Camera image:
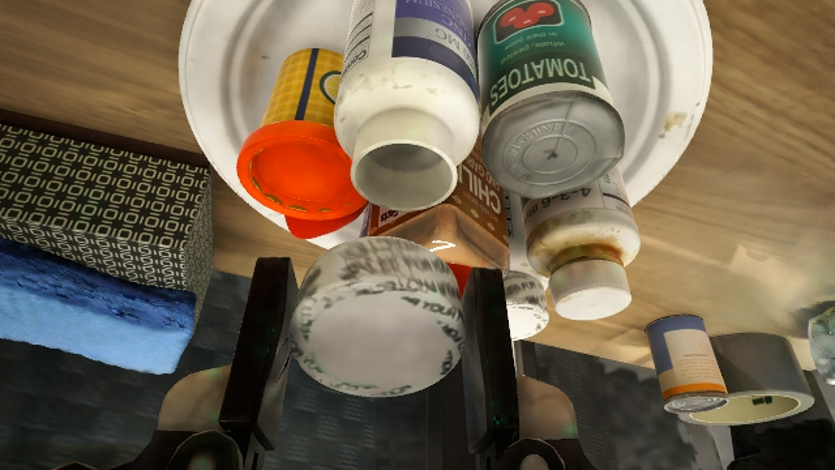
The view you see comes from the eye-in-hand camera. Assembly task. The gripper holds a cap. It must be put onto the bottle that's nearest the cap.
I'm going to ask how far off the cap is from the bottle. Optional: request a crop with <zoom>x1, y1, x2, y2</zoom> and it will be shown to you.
<zoom>180, 90, 510, 420</zoom>
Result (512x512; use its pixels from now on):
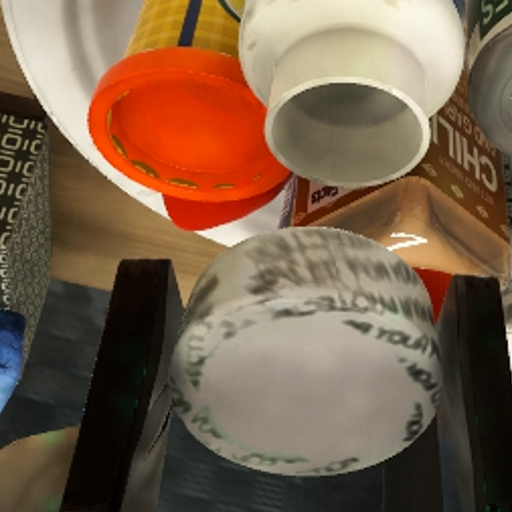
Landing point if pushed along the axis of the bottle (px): [325, 136]
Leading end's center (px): [312, 316]
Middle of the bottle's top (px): [347, 137]
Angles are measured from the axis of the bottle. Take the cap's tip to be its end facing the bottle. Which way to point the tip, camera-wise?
Toward the camera.
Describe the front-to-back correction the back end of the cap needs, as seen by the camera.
Leaning away from the camera
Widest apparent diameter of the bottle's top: 166 px
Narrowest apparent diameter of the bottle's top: 111 px
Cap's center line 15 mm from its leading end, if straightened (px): [305, 405]
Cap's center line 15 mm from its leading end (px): [307, 387]
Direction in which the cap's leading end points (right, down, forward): [-0.02, -0.59, 0.81]
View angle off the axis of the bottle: 49 deg
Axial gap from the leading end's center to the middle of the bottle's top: 38 mm
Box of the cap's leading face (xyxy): [192, 220, 431, 396]
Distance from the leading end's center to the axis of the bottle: 4 mm
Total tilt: 19 deg
